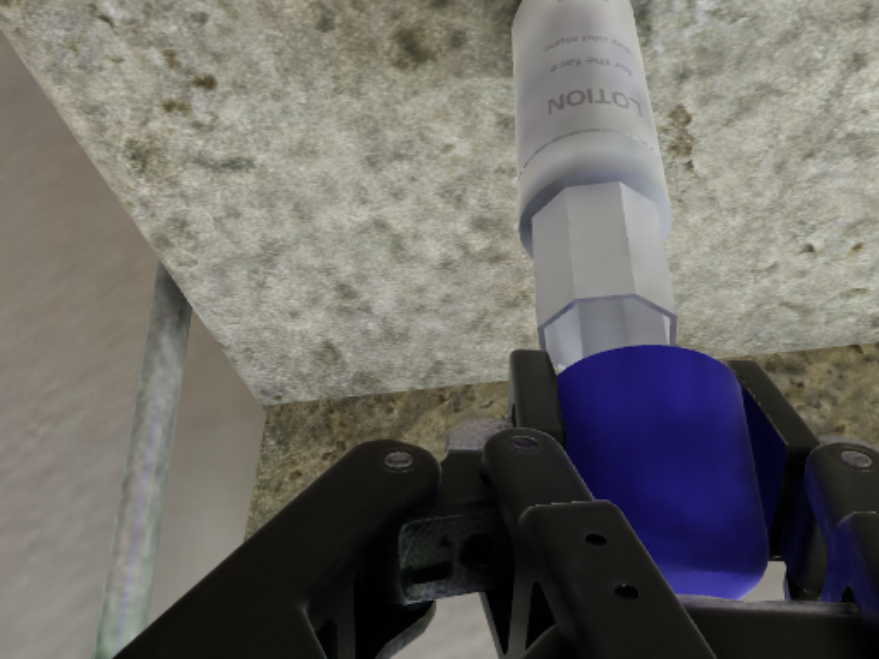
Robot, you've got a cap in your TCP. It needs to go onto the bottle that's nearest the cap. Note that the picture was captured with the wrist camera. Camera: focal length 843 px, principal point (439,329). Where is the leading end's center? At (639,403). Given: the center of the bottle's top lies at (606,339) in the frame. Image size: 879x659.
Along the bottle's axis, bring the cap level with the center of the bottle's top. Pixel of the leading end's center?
(627,315)
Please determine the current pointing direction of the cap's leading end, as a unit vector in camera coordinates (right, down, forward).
[0.06, -0.78, 0.62]
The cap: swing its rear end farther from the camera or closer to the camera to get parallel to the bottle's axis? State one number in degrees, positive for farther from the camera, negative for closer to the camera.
1
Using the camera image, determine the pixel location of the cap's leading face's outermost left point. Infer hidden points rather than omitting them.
(543,411)
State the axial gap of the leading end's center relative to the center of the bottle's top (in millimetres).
21 mm
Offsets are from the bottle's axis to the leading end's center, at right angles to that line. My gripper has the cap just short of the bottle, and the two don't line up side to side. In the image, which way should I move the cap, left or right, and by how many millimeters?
Left, 5 mm
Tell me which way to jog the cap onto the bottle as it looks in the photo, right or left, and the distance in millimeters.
Left, 5 millimeters
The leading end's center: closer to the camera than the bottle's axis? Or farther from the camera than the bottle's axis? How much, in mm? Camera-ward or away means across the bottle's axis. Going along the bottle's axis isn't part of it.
closer, 7 mm
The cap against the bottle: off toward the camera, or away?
toward the camera
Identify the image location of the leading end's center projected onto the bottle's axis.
(617,426)
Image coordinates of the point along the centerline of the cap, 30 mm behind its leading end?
(656,555)
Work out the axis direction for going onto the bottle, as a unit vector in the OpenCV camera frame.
[0.03, -0.79, 0.62]
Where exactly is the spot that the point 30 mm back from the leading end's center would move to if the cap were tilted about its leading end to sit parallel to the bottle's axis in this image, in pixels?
(661,556)
